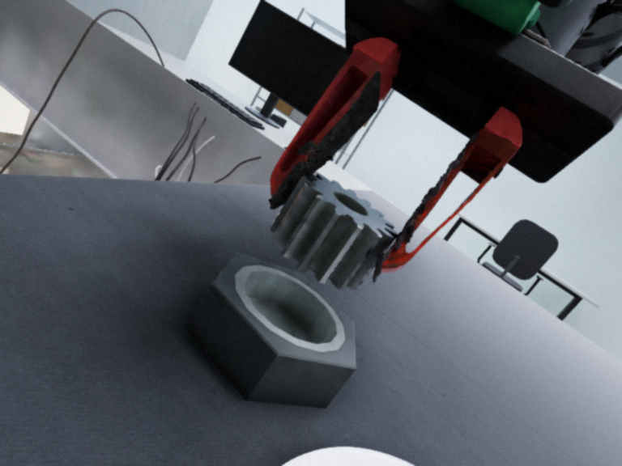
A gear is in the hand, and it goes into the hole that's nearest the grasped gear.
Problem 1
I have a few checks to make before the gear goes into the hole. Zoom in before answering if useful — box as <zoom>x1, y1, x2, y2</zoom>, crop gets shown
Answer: <zoom>180, 110, 440, 370</zoom>
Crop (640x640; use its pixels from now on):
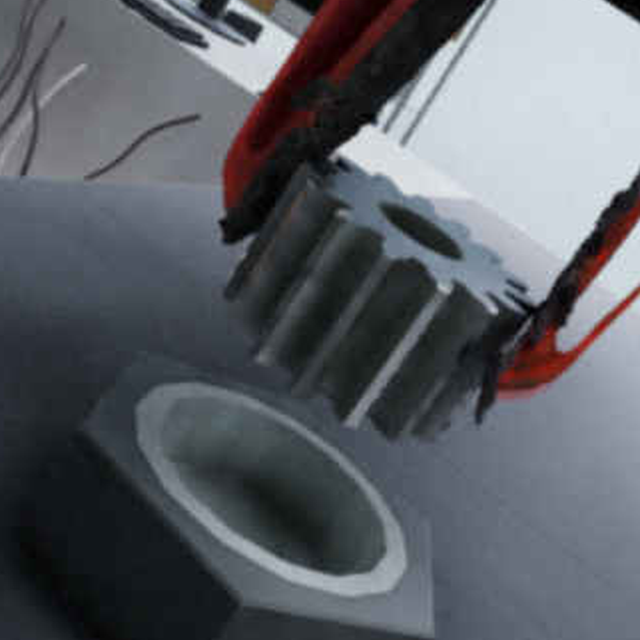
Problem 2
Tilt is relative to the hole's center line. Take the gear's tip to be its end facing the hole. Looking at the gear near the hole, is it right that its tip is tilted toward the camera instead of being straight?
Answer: No
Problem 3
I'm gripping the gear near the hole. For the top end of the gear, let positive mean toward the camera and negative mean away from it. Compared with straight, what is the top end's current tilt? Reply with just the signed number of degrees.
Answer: 4
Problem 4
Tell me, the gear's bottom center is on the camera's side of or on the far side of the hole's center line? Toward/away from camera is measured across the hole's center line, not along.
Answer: far side
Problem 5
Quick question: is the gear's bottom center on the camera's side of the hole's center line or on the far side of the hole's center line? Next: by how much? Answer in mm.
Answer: 3.3 mm to the far side
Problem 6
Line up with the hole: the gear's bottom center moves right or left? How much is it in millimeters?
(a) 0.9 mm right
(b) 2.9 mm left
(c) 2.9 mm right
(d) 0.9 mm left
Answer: c
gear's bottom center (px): x=336, y=356
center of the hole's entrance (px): x=275, y=479
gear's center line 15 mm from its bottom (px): x=385, y=282
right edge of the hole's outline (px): x=386, y=554
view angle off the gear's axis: 68°
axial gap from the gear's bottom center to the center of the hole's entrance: 22.5 mm
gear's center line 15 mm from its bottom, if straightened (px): x=386, y=281
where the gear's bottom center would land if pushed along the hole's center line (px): x=265, y=462
